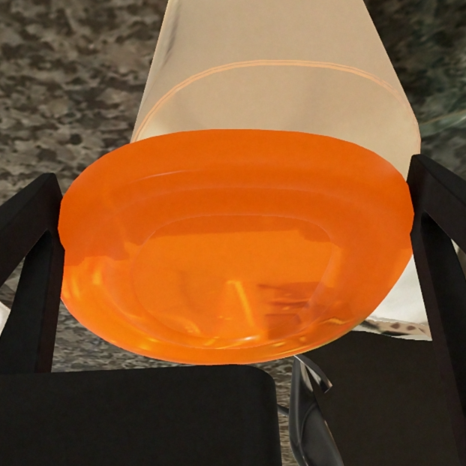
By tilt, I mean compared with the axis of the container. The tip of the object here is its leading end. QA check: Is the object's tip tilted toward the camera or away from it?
The tip is tilted 9° toward the camera.
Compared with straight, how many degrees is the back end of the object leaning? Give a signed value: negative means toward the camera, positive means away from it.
+9°
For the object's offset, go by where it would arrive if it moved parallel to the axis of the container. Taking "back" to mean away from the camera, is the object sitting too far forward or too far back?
too far back
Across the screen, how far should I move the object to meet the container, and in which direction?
12.8 mm to the right
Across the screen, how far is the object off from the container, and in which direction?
12.8 mm to the left
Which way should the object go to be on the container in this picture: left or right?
right
